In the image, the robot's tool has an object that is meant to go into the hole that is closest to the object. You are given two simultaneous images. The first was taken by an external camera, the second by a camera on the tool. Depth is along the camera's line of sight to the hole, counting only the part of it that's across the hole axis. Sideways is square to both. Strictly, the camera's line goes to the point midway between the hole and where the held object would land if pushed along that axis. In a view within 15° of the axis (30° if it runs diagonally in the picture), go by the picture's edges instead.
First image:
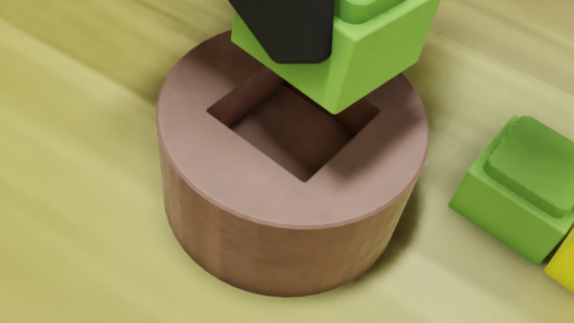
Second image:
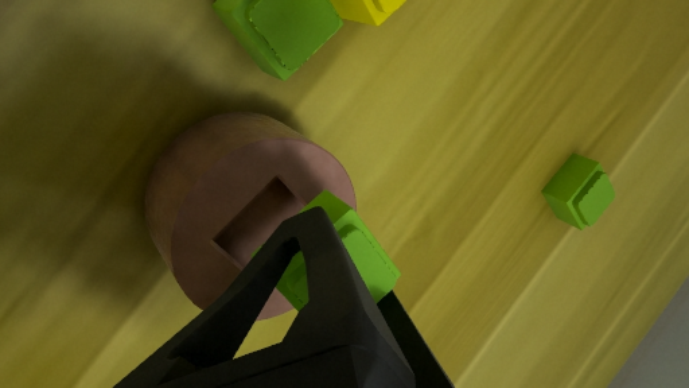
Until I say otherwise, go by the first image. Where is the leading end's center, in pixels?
(325, 51)

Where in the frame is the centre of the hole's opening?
(295, 110)

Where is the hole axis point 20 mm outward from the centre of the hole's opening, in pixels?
(304, 54)

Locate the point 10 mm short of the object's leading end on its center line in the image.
(335, 14)

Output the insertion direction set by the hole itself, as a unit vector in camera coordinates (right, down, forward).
[-0.10, 0.61, 0.79]

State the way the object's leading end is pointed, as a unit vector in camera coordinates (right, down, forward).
[-0.16, 0.68, 0.71]

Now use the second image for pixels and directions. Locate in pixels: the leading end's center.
(315, 253)

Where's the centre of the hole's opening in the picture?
(272, 234)

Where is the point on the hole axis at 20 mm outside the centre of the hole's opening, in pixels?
(297, 259)

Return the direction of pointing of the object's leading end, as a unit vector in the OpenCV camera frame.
[-0.44, -0.30, 0.85]

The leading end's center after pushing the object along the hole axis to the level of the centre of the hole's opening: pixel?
(282, 223)

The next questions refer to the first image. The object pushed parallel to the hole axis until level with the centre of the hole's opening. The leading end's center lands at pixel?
(311, 121)

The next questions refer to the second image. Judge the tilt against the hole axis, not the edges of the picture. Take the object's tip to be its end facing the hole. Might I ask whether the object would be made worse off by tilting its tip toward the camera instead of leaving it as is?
No

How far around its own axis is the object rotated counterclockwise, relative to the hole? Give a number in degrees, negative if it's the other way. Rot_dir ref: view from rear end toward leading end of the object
-4

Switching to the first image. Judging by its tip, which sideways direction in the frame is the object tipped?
Left

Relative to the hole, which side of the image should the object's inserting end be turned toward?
Right
